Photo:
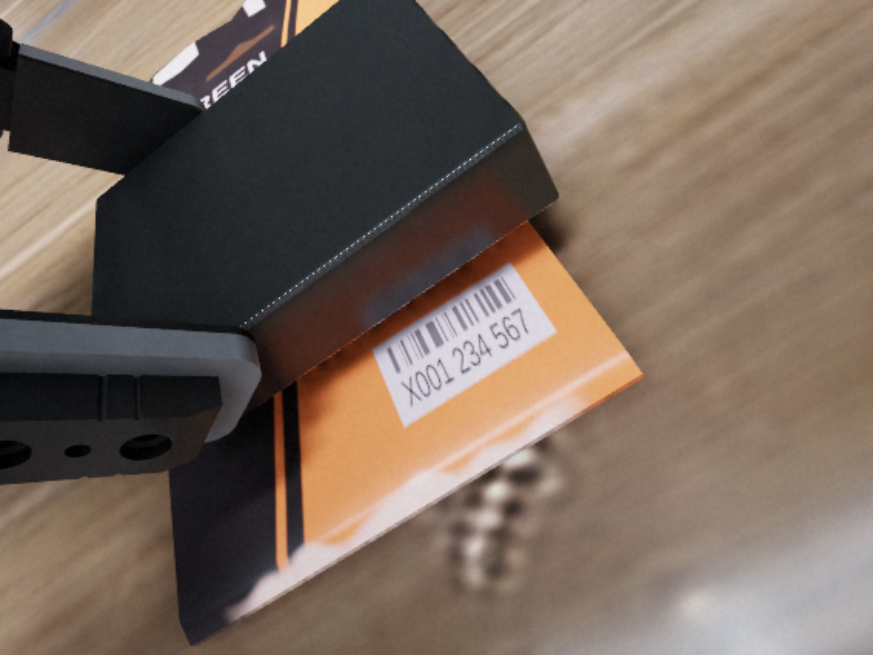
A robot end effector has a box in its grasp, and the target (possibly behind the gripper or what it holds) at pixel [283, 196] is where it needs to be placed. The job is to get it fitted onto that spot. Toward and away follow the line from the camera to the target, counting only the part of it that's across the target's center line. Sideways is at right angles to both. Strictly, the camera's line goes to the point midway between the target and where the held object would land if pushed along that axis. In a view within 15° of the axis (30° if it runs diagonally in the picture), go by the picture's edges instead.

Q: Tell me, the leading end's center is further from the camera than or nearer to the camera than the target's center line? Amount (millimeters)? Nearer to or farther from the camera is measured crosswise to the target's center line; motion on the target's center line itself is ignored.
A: Nearer, 25.4 mm

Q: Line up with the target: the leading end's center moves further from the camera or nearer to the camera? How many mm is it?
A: Further, 25.4 mm

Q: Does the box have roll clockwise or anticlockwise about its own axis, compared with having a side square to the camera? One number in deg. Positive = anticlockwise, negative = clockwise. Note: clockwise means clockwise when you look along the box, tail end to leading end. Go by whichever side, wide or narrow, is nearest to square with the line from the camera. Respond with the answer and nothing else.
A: -19

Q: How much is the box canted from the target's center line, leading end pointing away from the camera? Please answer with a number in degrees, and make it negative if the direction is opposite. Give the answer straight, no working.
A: -1

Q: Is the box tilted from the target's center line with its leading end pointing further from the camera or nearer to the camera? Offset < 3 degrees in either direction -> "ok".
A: ok

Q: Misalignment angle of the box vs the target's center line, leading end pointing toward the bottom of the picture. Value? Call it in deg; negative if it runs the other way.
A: -1

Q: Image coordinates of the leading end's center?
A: (313, 223)

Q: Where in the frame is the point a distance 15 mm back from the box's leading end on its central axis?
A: (266, 182)

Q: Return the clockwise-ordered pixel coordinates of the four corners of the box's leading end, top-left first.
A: (159, 239), (423, 32), (564, 197), (175, 465)

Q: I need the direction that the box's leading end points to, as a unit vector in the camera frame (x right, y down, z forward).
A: [0.46, 0.45, 0.77]

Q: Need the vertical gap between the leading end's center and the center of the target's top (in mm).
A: 6.8 mm

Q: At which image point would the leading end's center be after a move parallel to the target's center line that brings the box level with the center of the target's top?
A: (331, 239)
